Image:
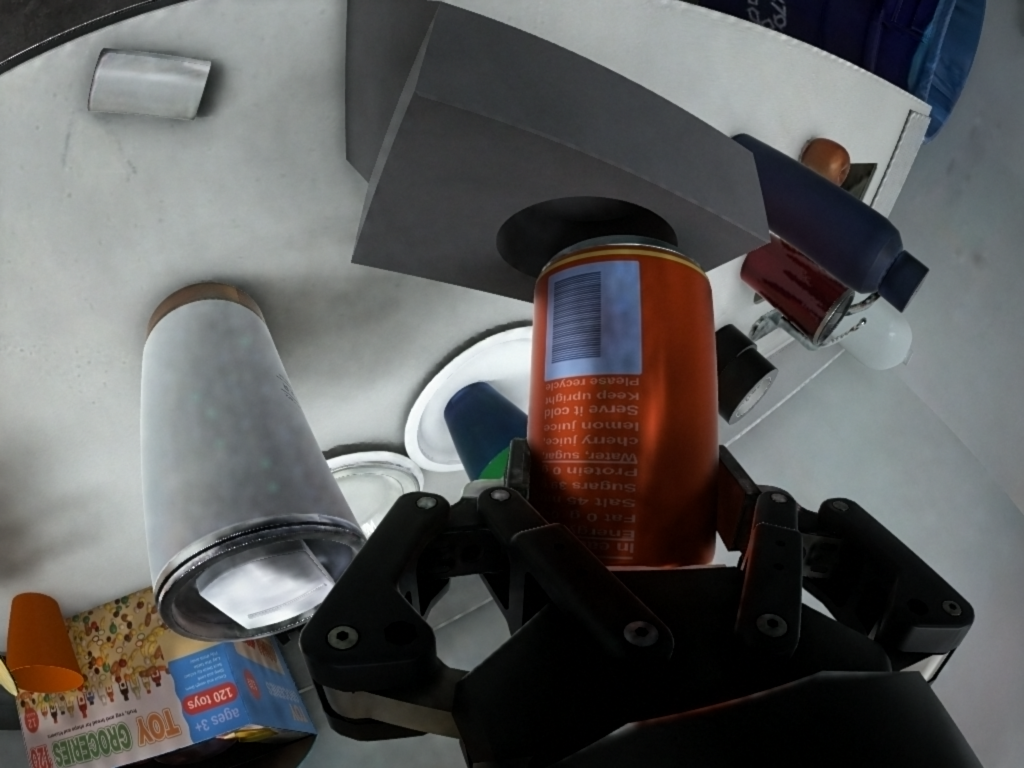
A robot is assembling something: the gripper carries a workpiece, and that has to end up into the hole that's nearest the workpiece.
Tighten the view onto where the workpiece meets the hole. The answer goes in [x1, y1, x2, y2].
[360, 20, 910, 570]
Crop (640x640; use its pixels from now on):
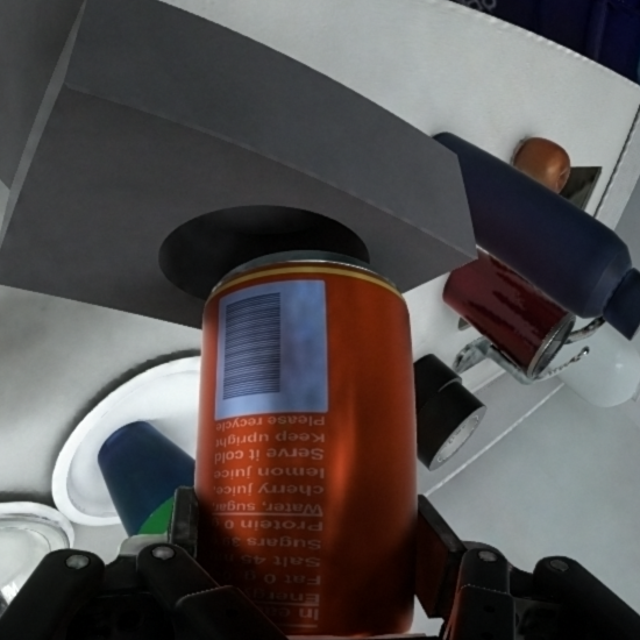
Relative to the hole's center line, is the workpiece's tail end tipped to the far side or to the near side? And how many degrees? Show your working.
If it were straight, the workpiece would be seen about 63° from end-on
It's seen about 64° from end-on
Its tail end leans 64 - 63 = 1° to the far side, so its leading end points to the near side
Final answer: Far side, 1°
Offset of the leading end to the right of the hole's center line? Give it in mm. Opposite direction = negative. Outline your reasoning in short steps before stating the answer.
Leading end at (305, 288), hole at (263, 265)
Gap along the axis ≈ 4.9 mm
Pushed straight in, it lands at (304, 275)
Its miss has a component of 41.3 px right
Scale that way ≈ 3.08 px/mm
Offset = 41.3 / 3.08 = 13.4 mm
Final answer: 13.4
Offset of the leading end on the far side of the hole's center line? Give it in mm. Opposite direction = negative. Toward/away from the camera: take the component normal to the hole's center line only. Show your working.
Leading end at (305, 288), hole at (263, 265)
Gap along the axis ≈ 4.9 mm
Pushed straight in, it lands at (304, 275)
Its miss has a component of 9.9 px to the far side
Scale that way ≈ 1.47 px/mm
Offset = 9.9 / 1.47 = 6.7 mm
Final answer: 6.7
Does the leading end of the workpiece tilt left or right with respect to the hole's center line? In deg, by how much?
0°
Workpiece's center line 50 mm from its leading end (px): (305, 440)
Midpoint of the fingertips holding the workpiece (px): (297, 511)
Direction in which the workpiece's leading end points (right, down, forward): [0.07, -0.98, 0.21]
